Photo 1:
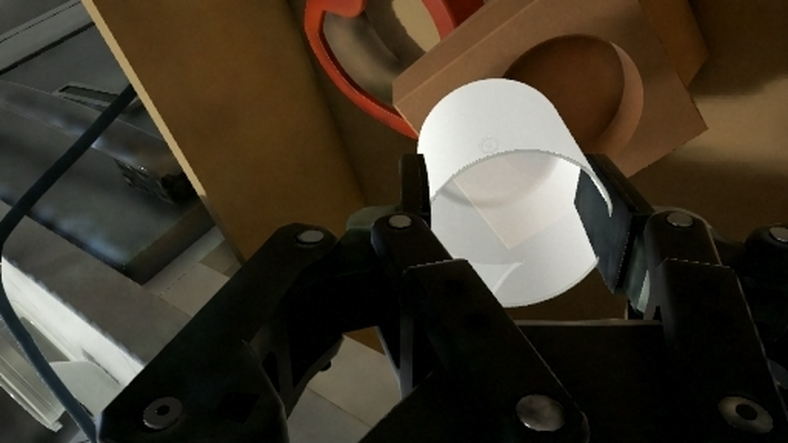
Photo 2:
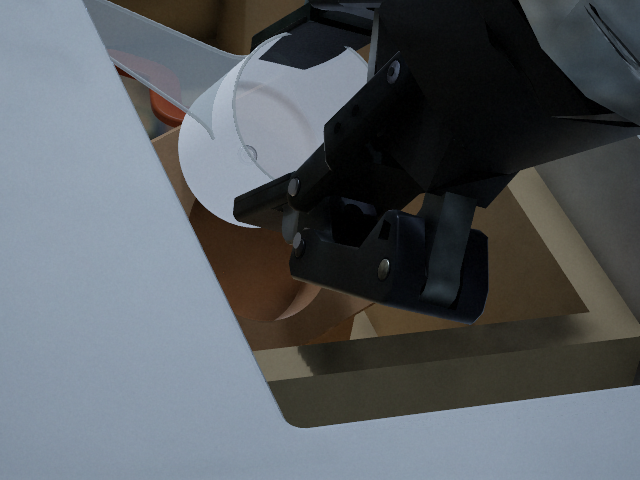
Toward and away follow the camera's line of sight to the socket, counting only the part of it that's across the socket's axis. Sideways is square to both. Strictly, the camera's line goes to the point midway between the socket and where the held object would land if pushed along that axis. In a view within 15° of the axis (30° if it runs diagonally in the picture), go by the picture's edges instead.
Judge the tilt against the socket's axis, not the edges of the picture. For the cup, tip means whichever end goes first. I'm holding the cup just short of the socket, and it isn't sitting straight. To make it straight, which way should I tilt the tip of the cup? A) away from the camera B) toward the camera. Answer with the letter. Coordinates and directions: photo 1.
A
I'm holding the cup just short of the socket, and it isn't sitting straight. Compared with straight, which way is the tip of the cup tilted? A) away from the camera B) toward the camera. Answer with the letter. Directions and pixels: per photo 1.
B
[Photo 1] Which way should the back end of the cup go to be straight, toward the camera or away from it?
Toward the camera, by 3.5°.
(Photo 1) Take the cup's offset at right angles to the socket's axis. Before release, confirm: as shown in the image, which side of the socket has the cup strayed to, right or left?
Left
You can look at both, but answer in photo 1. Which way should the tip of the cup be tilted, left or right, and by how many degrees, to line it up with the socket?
Left, 2.6 degrees
